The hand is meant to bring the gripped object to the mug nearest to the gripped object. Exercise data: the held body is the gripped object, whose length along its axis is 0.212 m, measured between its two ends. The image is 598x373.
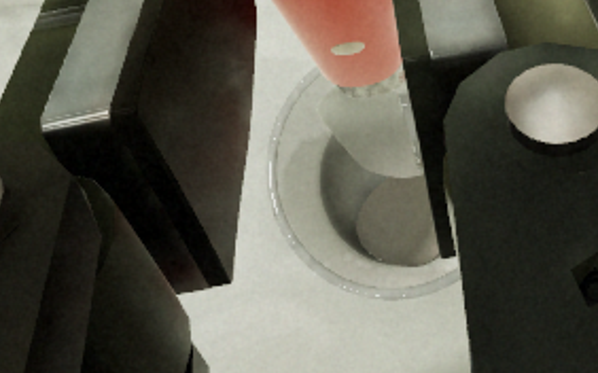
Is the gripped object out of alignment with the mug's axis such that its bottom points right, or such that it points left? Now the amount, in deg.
Right, 2°
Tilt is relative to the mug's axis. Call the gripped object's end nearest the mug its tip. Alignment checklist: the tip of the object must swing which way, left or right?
left
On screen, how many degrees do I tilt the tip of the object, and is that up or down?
6°, up
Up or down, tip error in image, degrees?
Down 6°
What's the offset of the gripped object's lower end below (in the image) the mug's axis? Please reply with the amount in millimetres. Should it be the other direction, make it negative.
4.2
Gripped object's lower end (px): [406, 175]
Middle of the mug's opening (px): [391, 162]
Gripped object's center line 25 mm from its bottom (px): [400, 161]
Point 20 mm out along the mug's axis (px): [387, 157]
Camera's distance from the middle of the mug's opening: 25.0 cm
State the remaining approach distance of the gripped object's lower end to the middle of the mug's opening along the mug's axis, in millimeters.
Can't tell exactly when looking along the axis: about 0 to 14 mm. A side view would help.
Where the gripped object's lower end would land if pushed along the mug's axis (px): [407, 176]
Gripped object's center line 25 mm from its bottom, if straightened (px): [403, 170]
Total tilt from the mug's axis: 6°
